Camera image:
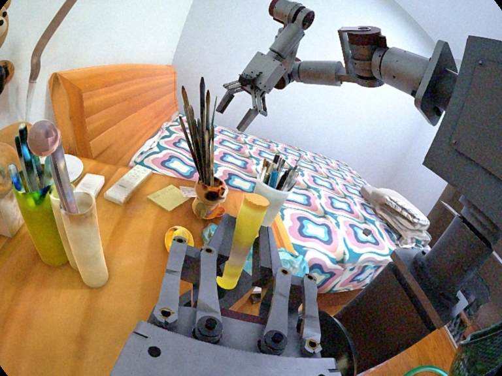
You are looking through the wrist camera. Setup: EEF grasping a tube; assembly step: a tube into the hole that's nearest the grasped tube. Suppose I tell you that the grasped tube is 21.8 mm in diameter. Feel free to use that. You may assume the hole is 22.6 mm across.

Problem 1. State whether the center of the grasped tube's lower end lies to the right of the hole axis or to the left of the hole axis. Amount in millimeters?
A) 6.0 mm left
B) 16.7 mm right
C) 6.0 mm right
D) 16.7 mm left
C
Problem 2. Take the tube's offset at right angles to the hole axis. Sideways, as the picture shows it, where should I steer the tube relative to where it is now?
Further left
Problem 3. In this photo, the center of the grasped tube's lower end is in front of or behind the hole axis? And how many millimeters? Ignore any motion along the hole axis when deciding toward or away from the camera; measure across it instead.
behind, 4.4 mm
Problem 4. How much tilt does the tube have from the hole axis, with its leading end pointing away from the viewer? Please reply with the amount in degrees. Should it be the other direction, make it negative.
-7
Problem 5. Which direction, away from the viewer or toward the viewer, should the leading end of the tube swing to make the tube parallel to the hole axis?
away
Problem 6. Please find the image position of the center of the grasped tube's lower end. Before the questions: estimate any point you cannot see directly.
[226, 281]
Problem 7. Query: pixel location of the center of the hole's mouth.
[216, 290]
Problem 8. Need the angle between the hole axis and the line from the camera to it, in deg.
33 degrees
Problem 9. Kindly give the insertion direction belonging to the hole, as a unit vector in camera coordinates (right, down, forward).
[-0.32, 0.83, 0.46]
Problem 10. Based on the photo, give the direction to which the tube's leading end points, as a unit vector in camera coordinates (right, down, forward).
[-0.31, 0.89, 0.34]
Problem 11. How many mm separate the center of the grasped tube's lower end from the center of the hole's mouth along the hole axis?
17.8 mm
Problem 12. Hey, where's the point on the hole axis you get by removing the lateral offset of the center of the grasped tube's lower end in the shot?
[219, 282]
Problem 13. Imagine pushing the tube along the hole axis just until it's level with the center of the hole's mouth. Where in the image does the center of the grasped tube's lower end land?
[222, 289]
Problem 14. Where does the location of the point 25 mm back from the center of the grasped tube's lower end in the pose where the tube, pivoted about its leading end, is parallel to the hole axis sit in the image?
[232, 268]
